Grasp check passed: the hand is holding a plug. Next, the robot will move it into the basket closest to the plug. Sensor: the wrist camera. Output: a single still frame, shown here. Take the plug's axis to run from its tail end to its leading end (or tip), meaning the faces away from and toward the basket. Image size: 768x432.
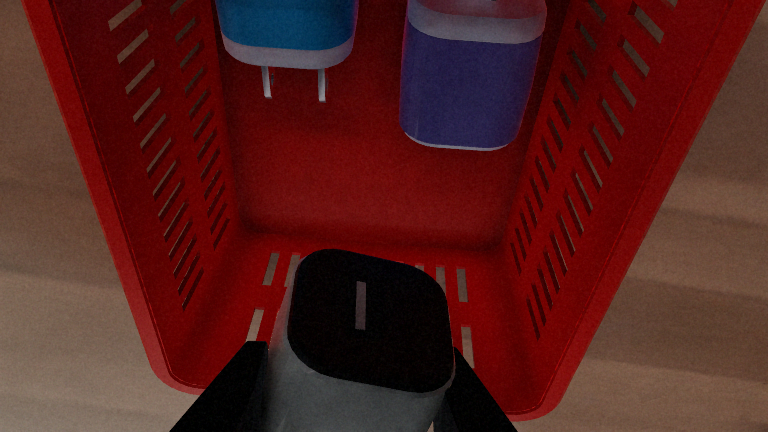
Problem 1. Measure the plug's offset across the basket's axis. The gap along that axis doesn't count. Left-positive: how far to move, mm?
-1.0 mm

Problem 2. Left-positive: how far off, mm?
1.0 mm

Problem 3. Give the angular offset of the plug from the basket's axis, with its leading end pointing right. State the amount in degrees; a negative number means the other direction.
-3

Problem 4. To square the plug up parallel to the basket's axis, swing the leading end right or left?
Right

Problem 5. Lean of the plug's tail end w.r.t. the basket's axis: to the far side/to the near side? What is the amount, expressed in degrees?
8 degrees to the near side

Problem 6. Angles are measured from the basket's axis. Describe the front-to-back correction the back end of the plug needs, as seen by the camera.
Leaning away from the camera

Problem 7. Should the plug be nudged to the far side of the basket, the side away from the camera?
No

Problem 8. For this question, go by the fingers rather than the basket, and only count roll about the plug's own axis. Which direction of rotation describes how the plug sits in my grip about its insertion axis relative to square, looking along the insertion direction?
Clockwise

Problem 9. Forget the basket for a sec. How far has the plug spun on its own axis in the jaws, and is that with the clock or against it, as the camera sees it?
14 degrees with the clock

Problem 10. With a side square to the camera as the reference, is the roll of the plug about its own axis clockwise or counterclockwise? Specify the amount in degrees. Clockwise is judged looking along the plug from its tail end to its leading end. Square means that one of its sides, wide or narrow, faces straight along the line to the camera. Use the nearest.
14 degrees clockwise

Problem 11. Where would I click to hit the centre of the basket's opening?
(365, 234)

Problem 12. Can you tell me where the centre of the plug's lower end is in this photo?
(352, 310)

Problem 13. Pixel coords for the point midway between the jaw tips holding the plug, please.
(351, 364)

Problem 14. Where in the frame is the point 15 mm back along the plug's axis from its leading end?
(349, 370)

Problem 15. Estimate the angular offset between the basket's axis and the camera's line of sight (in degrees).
47

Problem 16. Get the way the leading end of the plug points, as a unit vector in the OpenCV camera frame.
[-0.01, -0.60, 0.80]

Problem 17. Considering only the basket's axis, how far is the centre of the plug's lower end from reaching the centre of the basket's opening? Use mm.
12.1 mm

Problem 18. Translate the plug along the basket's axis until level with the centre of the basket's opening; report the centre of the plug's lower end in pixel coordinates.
(357, 264)

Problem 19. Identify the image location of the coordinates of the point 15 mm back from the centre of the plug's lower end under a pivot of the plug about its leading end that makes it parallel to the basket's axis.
(344, 376)
